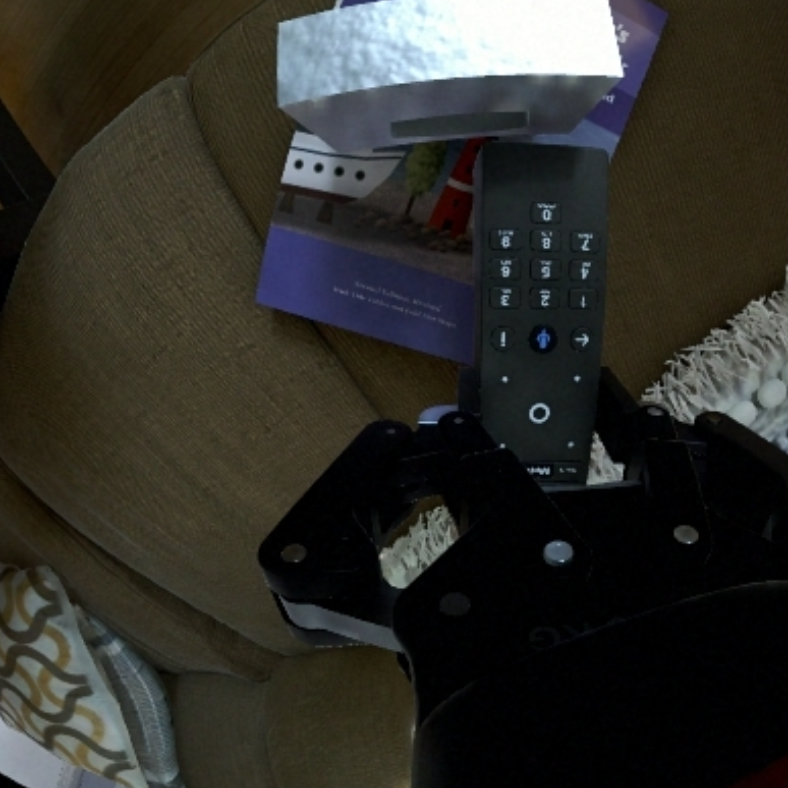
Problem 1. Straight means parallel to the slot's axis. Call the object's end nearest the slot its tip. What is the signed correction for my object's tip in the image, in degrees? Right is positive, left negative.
-5°
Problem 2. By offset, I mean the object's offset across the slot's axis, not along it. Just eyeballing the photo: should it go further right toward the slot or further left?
It should go further left.
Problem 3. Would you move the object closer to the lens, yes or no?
Yes
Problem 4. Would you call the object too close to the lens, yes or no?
No
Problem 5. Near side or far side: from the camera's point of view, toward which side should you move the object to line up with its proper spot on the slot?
Near side
